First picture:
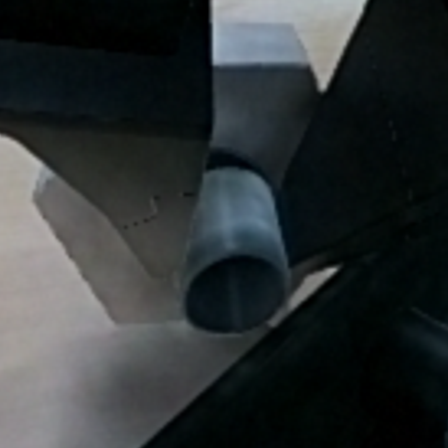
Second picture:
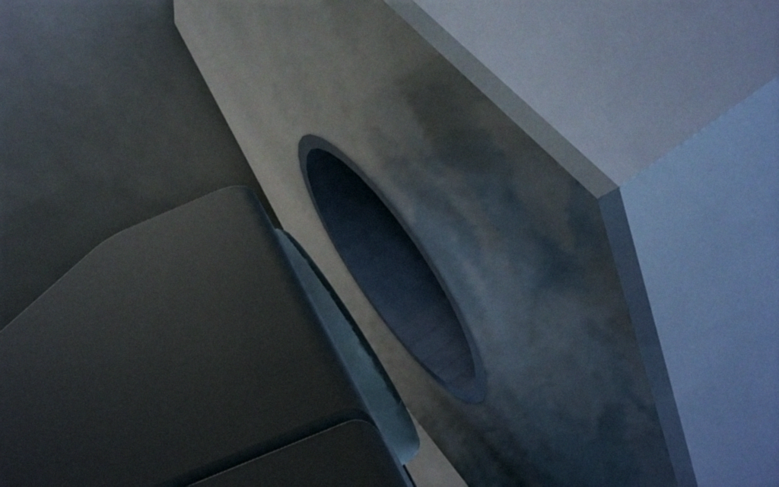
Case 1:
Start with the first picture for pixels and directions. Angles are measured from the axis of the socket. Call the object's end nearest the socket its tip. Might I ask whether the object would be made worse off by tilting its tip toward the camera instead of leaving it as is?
Yes
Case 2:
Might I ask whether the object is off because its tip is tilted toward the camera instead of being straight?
Yes
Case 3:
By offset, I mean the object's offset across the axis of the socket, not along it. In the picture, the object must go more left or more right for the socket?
More left
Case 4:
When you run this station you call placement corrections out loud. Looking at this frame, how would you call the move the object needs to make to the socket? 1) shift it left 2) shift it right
1
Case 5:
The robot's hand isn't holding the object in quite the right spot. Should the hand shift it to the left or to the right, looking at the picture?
It should shift it to the left.
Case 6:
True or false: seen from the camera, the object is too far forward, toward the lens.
True
